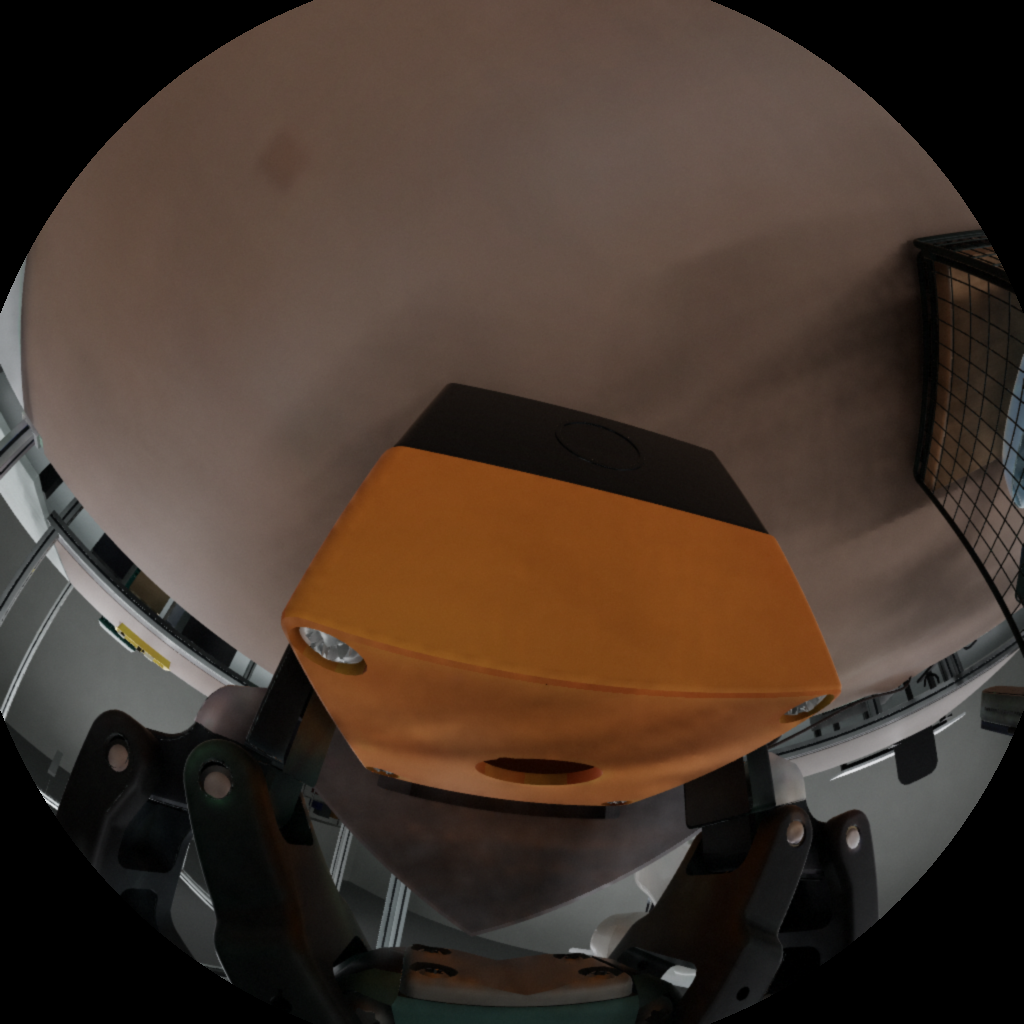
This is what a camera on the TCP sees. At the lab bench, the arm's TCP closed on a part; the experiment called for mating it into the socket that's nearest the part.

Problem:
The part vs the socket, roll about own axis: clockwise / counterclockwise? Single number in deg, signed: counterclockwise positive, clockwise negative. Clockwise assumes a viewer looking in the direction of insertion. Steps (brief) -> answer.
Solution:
Across its leading end, its midline runs from (397, 671) to (620, 709)
Matched to the socket, that would run from (398, 668) to (620, 711)
So it's rolled about 1° counterclockwise
Answer: 1
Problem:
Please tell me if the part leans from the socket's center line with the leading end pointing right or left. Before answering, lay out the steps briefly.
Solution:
Leading end at (512, 696)
50 mm back along its center line: (563, 596)
If it were straight, that would be at (490, 603)
The difference has a component of 72.8 px right
At about 5.2 px/mm, that's 72.8 / 5.2 = 14.0 mm
Its back end leans asin(14.0 / 50) = 16° that way, so its leading end points left
Answer: Left
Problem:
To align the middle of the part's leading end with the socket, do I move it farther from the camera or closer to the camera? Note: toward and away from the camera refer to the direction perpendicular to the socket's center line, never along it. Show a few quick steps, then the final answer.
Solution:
Leading end at (512, 696), socket at (507, 710)
Gap along the axis ≈ 16.1 mm
Pushed straight in, it lands at (516, 712)
Its miss has a component of 3.5 px closer to the camera
Scale that way ≈ 2.73 px/mm
Offset = 3.5 / 2.73 = 1.3 mm
Answer: Farther
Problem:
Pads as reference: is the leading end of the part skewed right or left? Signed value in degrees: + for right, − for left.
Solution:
0
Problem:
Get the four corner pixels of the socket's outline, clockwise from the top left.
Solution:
(424, 616), (620, 628), (620, 818), (375, 786)
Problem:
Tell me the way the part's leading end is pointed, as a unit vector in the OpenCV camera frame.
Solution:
[-0.20, 0.76, 0.62]
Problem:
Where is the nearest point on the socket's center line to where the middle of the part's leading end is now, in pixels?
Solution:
(502, 694)
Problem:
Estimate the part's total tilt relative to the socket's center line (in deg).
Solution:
16°
